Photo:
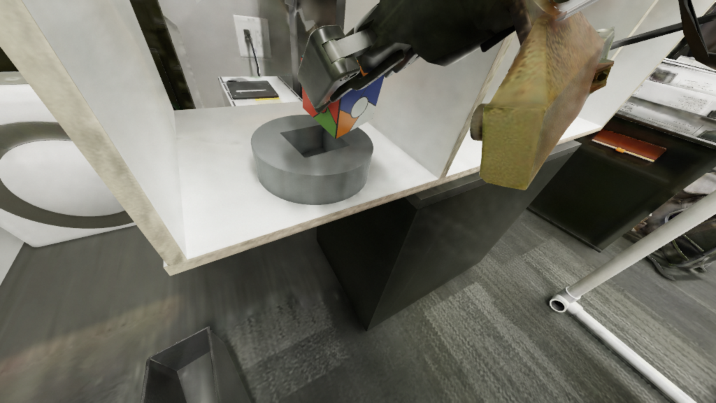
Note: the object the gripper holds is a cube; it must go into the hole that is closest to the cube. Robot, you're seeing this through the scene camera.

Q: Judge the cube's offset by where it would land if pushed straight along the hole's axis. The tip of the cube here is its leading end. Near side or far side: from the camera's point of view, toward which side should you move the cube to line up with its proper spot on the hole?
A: Near side
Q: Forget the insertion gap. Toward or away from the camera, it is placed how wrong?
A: Too far away from the camera
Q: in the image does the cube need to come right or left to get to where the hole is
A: left
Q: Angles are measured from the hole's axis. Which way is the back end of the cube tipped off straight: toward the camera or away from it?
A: The back end is tipped toward the camera.
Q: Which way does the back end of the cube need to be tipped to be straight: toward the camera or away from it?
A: The back end needs to be tipped away from the camera.
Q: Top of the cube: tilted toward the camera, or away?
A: Toward
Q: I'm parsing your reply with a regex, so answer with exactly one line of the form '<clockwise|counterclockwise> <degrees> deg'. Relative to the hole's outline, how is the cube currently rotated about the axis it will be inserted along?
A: counterclockwise 8 deg
